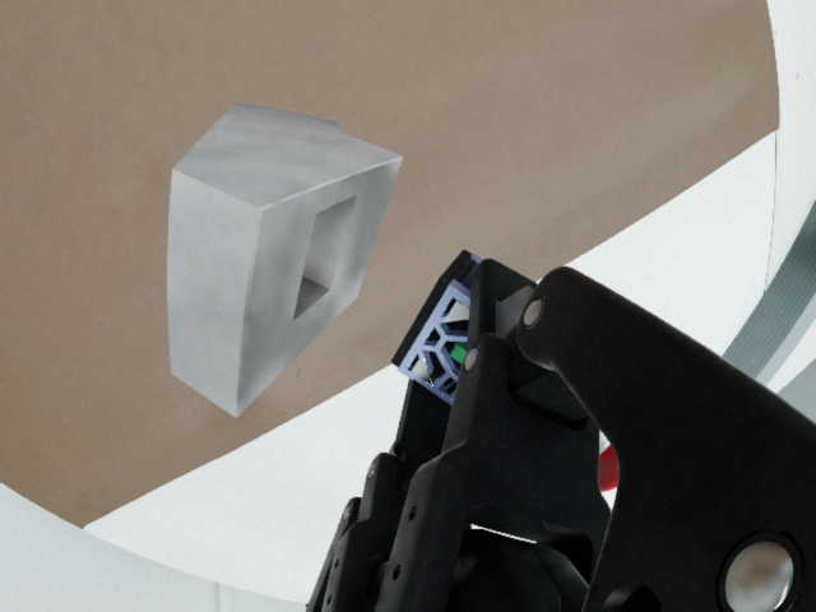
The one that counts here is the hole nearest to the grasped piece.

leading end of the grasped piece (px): (426, 305)
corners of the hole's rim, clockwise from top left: (316, 213), (357, 194), (330, 289), (292, 321)

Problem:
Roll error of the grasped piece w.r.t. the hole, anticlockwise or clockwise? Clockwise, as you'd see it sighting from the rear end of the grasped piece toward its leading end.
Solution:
anticlockwise

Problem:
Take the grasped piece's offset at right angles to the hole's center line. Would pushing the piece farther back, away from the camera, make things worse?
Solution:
Yes
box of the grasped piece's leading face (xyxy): [389, 247, 464, 363]
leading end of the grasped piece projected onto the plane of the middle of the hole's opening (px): (328, 258)
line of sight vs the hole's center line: 70°
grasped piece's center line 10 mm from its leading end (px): (454, 324)

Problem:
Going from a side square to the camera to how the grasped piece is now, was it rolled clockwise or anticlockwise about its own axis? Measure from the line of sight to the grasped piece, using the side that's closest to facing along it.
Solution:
anticlockwise
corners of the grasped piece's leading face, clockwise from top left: (464, 247), (416, 327), (389, 363), (439, 276)
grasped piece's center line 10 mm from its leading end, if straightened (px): (456, 320)
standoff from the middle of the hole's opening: 33.8 mm
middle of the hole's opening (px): (324, 257)
